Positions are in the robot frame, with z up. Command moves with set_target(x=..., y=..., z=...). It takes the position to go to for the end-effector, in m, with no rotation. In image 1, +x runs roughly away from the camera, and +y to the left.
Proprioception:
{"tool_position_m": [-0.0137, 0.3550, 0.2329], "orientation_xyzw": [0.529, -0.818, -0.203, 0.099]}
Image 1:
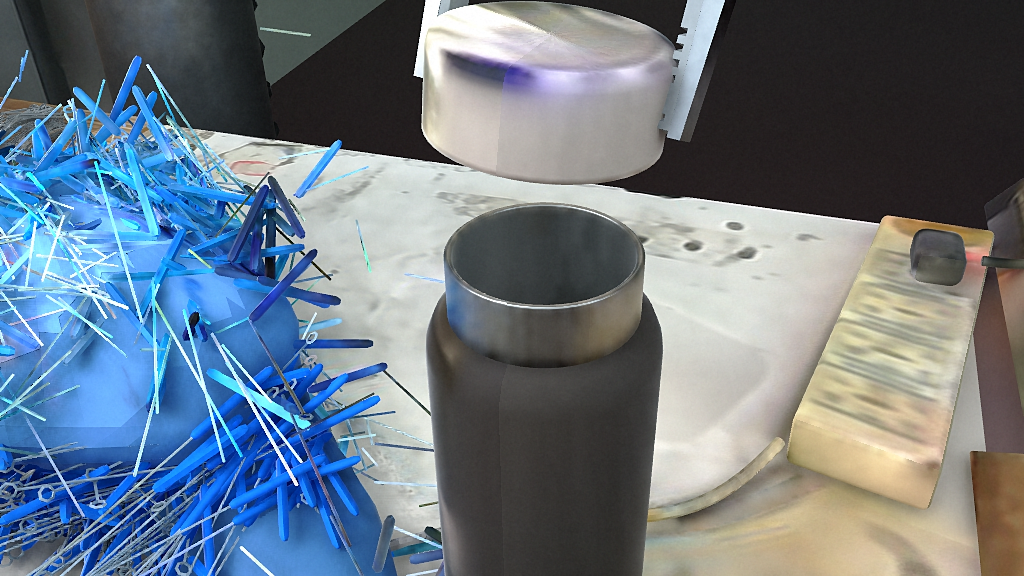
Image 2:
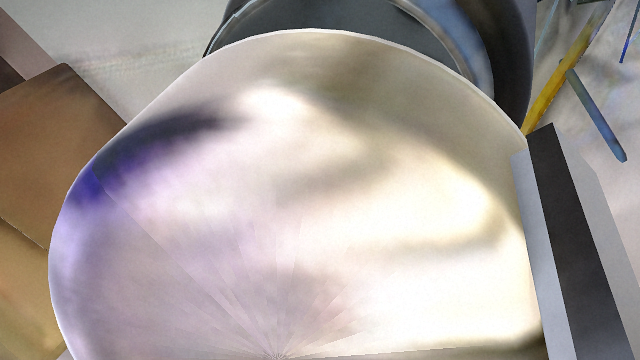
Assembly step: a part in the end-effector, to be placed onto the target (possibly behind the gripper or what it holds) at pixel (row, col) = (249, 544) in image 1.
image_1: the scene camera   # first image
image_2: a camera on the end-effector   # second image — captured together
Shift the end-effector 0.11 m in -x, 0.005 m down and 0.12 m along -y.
set_target(x=-0.1237, y=0.2350, z=0.2279)
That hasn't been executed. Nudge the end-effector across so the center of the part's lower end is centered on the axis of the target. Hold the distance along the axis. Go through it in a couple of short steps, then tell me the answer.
Now at [-0.0137, 0.3550, 0.2329]
Move by [-0.0097, -0.0006, 0.0000]
x: -0.0137 - 0.0097 = -0.0234
y: 0.3550 - 0.0006 = 0.3544
z: 0.2329 + 0.0000 = 0.2329
Answer: set_target(x=-0.0234, y=0.3544, z=0.2329)
